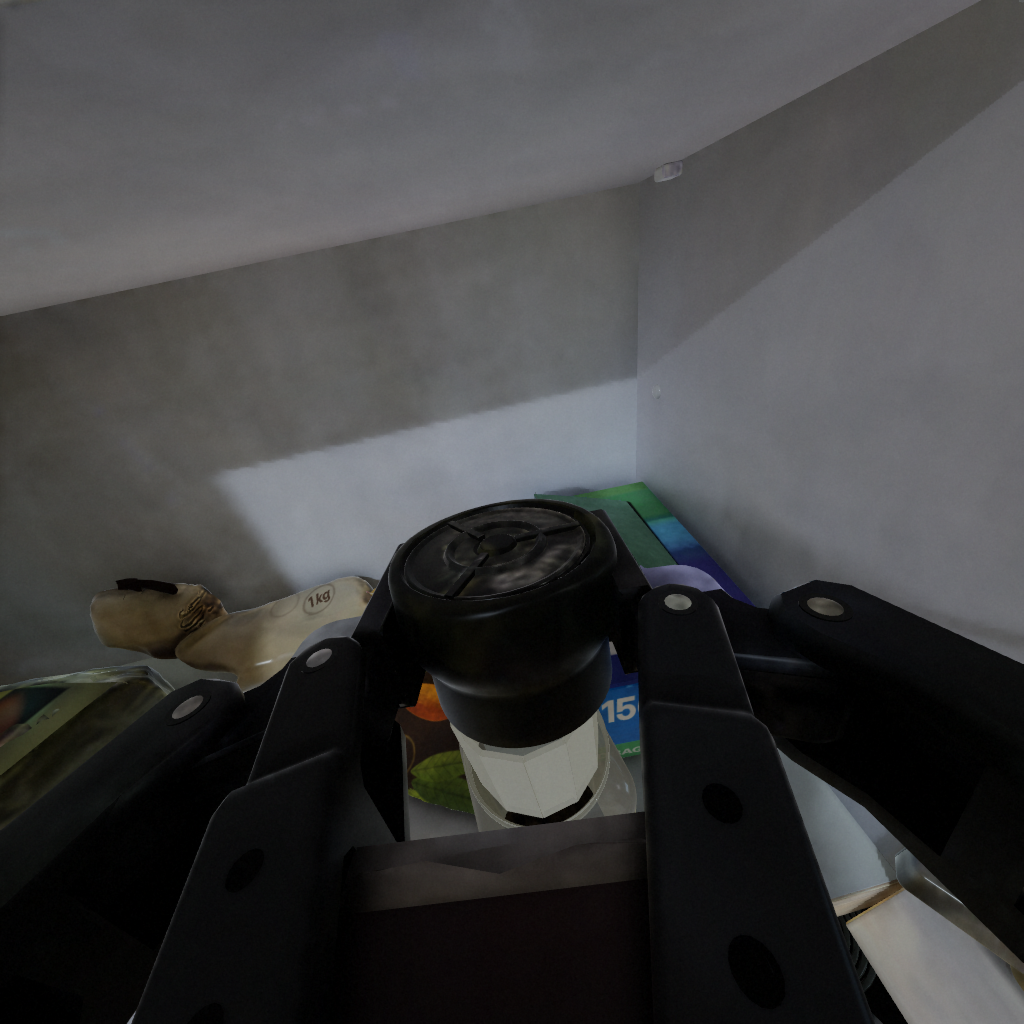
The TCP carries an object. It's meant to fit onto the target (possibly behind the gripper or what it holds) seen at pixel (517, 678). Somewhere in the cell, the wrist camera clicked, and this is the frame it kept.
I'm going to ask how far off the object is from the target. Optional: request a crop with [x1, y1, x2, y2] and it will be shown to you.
[330, 420, 720, 810]
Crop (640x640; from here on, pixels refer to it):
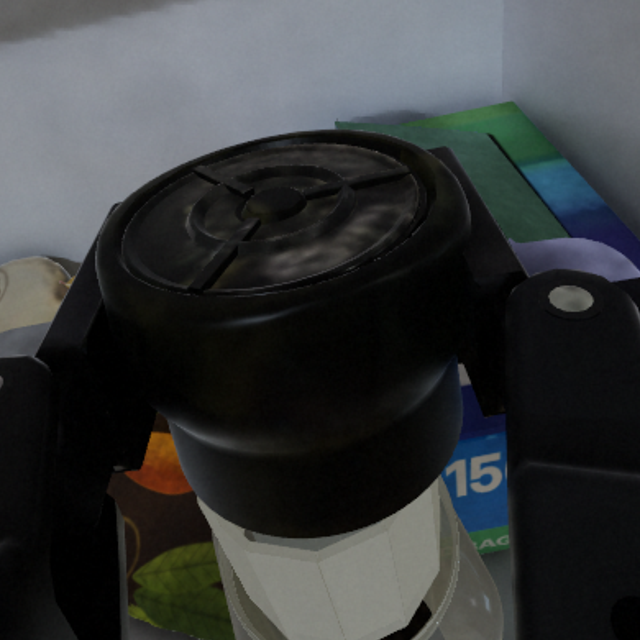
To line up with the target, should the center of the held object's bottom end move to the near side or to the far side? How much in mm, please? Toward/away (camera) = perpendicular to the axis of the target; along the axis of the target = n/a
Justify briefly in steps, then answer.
Leading end at (316, 404), target at (307, 423)
Gap along the axis ≈ 4.3 mm
Pushed straight on, it lands at (321, 419)
Its miss has a component of 0.1 px to the far side
Scale that way ≈ 5.42 px/mm
Offset = 0.1 / 5.42 = 0.0 mm
So: 0.0 mm
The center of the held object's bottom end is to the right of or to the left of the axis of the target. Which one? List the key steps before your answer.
Leading end at (316, 404), target at (307, 423)
Gap along the axis ≈ 4.3 mm
Pushed straight on, it lands at (321, 419)
Its miss has a component of 14.2 px right
Scale that way ≈ 5.92 px/mm
Offset = 14.2 / 5.92 = 2.4 mm
So: Right
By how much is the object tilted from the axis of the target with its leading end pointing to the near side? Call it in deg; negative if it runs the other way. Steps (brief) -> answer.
If it were straight, the object would be seen about 34° from end-on
It's seen about 44° from end-on
Its tail end leans 44 - 34 = 10° to the far side, so its leading end points to the near side
So: +10
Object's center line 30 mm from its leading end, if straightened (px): (282, 277)
